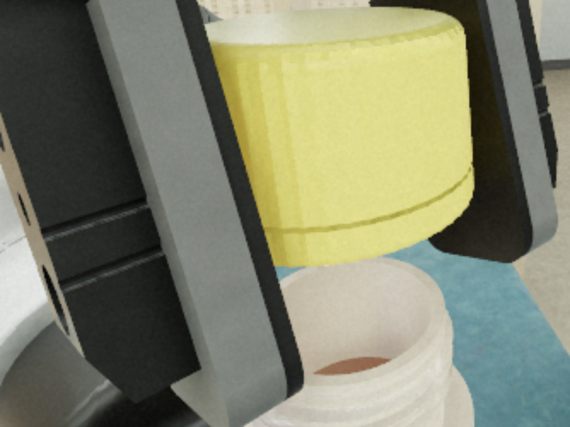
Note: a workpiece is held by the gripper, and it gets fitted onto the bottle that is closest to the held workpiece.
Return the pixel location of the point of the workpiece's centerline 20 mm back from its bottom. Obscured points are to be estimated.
(325, 34)
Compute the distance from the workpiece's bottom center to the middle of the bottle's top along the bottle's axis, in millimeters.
16.4 mm
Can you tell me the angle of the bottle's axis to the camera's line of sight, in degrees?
51.2°
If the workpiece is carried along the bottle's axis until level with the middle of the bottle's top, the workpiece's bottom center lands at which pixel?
(352, 311)
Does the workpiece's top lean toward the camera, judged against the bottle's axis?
no
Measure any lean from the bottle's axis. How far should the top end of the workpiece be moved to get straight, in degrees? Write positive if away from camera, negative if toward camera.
-4.6°
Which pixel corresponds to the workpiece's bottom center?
(345, 200)
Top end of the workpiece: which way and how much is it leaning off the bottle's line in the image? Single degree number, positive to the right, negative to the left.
-2.9°
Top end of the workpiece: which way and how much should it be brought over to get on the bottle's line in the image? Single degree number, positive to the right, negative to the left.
2.9°
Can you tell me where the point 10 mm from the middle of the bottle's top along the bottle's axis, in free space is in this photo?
(345, 245)
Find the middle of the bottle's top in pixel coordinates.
(349, 311)
